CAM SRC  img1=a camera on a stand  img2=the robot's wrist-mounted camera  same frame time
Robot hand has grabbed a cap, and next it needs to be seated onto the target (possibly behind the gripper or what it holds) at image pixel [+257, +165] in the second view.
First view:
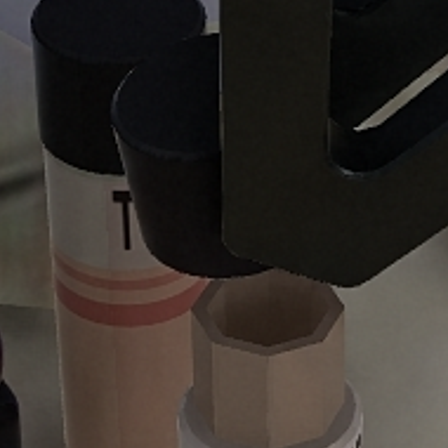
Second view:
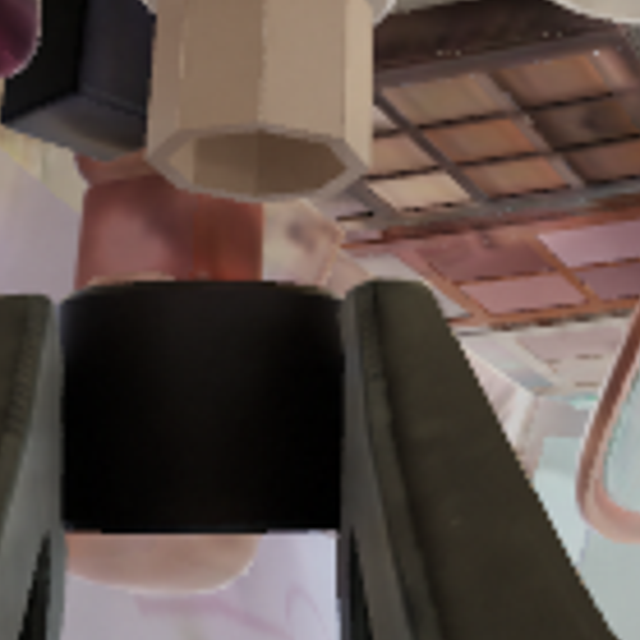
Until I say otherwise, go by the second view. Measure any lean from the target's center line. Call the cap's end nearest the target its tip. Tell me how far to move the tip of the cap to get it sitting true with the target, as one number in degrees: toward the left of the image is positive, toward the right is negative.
-4°
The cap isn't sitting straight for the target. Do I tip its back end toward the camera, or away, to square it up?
Toward
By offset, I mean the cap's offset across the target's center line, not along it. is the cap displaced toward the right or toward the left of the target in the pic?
toward the left
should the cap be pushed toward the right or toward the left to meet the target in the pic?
toward the right
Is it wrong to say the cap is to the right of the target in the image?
Yes
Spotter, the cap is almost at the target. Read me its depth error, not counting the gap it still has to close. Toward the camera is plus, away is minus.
-3 mm
